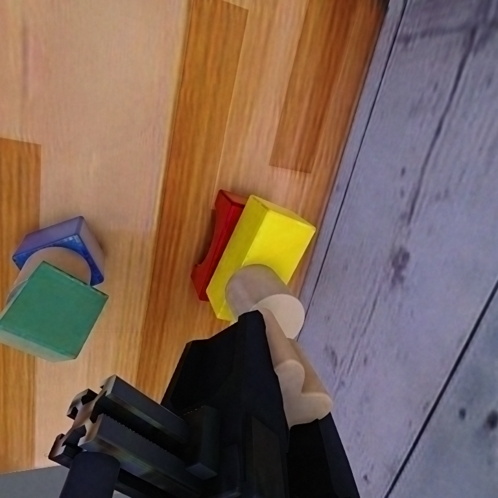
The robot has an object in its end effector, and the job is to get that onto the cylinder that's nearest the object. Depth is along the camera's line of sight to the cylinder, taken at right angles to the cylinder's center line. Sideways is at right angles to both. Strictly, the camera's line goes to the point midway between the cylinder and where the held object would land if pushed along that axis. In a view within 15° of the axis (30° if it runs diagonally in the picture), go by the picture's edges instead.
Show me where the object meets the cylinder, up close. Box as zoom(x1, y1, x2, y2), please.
zoom(110, 248, 360, 498)
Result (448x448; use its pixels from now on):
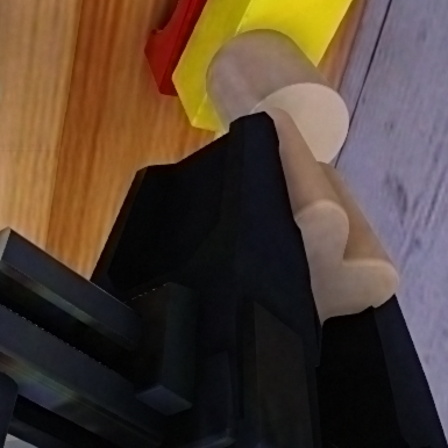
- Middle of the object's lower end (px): (256, 186)
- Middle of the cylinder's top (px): (295, 135)
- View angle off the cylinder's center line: 42°
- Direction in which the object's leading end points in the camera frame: [-0.26, -0.39, 0.88]
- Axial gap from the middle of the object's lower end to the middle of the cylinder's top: 27 mm
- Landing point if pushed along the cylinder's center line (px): (216, 107)
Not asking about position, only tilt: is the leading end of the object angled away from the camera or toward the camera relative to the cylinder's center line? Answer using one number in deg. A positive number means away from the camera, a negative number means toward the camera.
2
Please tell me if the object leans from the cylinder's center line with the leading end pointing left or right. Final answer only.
Right
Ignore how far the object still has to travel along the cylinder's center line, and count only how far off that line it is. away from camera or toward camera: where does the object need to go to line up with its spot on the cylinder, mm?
away from camera, 19 mm
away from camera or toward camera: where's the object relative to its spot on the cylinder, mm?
toward camera, 19 mm
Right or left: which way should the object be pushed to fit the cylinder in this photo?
It should be pushed to the right.
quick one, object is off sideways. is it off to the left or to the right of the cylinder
to the left
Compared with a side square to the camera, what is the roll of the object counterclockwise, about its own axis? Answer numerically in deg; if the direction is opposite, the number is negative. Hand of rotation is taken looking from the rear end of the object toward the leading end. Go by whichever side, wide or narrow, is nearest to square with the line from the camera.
18
